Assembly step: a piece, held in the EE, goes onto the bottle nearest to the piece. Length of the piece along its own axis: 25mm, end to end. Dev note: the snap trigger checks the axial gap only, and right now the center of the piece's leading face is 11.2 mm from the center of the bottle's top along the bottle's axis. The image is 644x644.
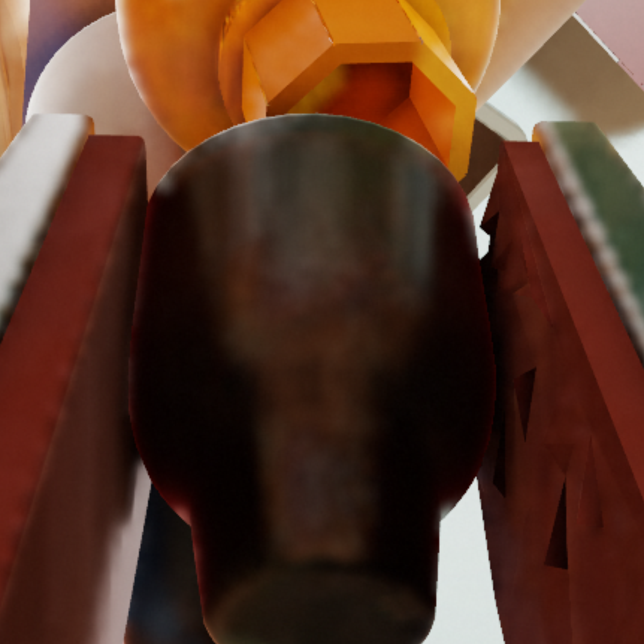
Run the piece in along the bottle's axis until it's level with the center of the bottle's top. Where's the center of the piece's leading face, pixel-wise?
(278, 149)
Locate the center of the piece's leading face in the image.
(308, 241)
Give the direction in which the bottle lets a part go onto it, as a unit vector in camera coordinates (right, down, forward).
[-0.16, -0.52, 0.84]
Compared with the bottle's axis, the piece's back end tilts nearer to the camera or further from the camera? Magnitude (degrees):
7° further
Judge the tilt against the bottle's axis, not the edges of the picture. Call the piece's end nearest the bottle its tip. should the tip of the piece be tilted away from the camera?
yes
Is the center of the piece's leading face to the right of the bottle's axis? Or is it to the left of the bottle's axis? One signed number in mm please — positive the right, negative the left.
-5.8
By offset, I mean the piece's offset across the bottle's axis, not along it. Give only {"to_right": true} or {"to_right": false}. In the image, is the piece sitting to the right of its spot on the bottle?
{"to_right": false}
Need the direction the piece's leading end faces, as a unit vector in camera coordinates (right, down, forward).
[0.00, -0.67, 0.75]
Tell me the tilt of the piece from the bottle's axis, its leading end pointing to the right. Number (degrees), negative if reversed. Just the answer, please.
12
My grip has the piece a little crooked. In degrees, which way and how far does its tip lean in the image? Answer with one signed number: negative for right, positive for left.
-12°
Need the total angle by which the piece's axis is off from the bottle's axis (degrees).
14
